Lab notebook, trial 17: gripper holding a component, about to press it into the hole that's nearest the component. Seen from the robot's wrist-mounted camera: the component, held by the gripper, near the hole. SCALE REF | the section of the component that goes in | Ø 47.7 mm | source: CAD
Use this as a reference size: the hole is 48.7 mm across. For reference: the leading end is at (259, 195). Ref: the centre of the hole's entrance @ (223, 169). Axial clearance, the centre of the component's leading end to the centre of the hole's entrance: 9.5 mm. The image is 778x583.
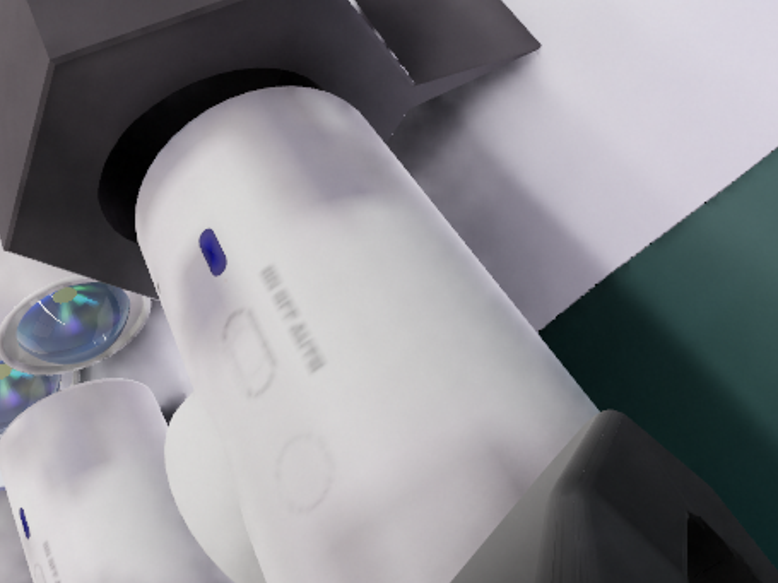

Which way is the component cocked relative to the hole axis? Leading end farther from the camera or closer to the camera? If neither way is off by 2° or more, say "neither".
Farther
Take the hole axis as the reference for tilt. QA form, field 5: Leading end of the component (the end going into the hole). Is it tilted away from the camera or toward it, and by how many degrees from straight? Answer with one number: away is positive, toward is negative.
11°
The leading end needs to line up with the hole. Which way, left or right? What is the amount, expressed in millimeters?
3.8 mm left
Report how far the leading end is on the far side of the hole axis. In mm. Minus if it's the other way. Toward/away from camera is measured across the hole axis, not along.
-0.2
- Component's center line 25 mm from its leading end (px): (312, 288)
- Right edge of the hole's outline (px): (336, 111)
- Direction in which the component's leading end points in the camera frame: [-0.37, -0.68, 0.64]
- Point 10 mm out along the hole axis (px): (242, 207)
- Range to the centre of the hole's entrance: 14.6 cm
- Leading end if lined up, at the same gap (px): (241, 205)
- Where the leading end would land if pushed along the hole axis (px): (240, 159)
